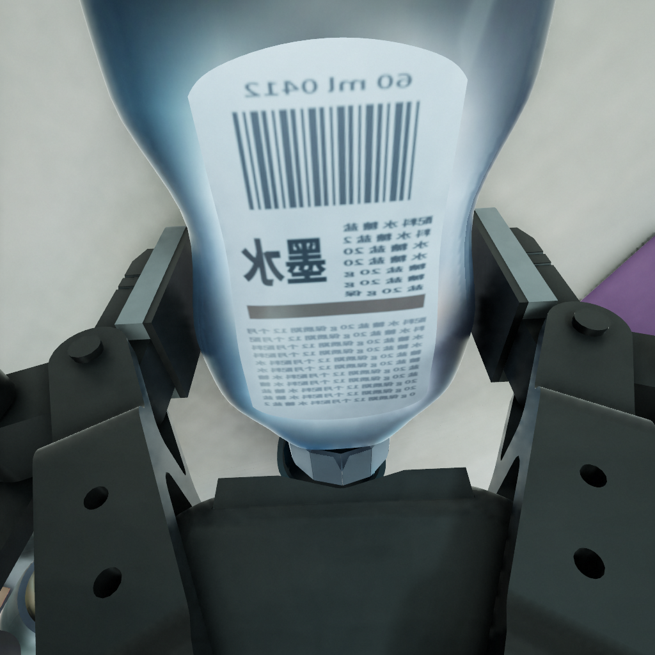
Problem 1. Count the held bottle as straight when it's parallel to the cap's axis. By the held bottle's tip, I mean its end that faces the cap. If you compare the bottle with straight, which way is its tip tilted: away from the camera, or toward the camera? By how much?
Away from the camera, 5.8 degrees
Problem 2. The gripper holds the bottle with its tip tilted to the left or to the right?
The tip is tilted to the right.
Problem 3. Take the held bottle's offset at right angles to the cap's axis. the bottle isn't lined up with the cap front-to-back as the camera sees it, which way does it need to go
back, away from the camera
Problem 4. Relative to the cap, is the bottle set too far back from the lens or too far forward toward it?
Too far forward toward the lens, 3.0 mm.
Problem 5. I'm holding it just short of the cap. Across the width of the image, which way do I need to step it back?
To the left.
